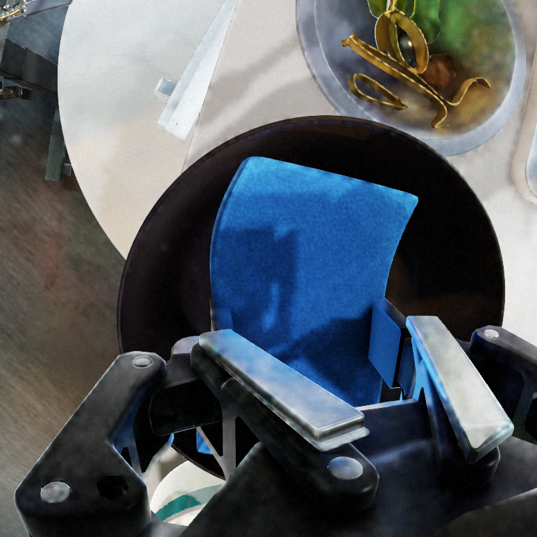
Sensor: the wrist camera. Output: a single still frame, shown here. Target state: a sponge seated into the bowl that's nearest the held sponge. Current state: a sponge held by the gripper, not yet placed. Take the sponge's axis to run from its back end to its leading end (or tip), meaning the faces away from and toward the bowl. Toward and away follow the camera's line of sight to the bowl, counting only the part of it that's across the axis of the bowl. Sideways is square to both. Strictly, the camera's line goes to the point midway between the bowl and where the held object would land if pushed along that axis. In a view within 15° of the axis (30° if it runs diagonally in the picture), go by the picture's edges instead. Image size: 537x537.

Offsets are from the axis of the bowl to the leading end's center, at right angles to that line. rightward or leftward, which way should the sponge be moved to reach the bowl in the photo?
rightward
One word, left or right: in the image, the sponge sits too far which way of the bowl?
left
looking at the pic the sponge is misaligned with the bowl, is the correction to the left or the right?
to the right
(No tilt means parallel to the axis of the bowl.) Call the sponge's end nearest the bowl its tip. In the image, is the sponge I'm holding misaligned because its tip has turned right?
No
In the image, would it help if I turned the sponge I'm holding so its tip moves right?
Yes
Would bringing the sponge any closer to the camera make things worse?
Yes
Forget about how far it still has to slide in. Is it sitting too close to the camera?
Yes
